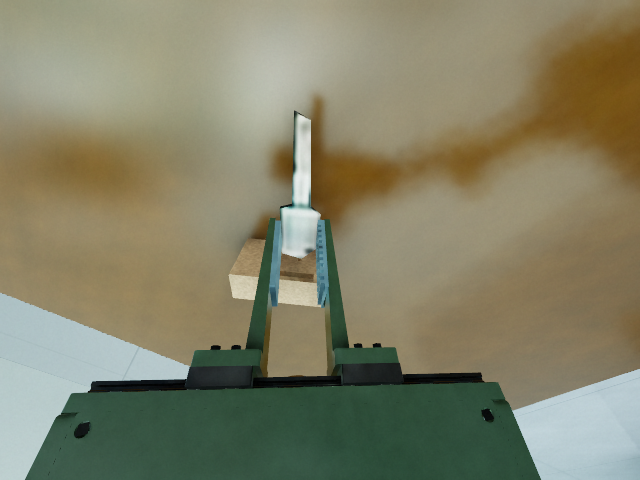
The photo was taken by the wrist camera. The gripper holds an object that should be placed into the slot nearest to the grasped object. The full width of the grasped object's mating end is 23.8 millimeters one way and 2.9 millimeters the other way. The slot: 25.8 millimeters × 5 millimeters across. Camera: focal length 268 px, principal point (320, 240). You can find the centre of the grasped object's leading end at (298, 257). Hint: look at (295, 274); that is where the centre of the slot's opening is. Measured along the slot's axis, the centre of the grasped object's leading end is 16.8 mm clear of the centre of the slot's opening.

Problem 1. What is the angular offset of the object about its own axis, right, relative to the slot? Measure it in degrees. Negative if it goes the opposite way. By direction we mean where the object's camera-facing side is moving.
3
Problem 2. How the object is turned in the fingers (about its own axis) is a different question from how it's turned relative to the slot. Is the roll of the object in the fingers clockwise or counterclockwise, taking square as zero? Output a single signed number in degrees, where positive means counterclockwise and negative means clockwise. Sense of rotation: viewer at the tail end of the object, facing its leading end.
-5
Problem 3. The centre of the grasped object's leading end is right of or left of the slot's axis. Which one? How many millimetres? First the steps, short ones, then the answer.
Leading end at (298, 257), slot at (295, 274)
Gap along the axis ≈ 16.8 mm
Pushed straight in, it lands at (298, 275)
Its miss has a component of 2.7 px right
Scale that way ≈ 1.39 px/mm
Offset = 2.7 / 1.39 = 1.9 mm
=> Right, 1.9 mm
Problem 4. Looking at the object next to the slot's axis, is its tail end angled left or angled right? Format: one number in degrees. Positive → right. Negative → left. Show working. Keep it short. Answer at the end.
Leading end at (298, 257)
50 mm back along its center line: (299, 190)
If it were straight, that would be at (300, 190)
The difference has a component of 0.4 px left
At about 1.73 px/mm, that's 0.4 / 1.73 = 0.2 mm
Its tail end leans asin(0.2 / 50) = 0° that way
=> 0
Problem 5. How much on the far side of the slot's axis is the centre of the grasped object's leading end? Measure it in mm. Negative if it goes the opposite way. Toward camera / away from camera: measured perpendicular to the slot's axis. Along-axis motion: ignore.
-0.2
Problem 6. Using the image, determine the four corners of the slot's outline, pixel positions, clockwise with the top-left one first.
(278, 270), (313, 274), (313, 279), (277, 275)
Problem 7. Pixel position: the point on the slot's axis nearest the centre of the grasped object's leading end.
(296, 256)
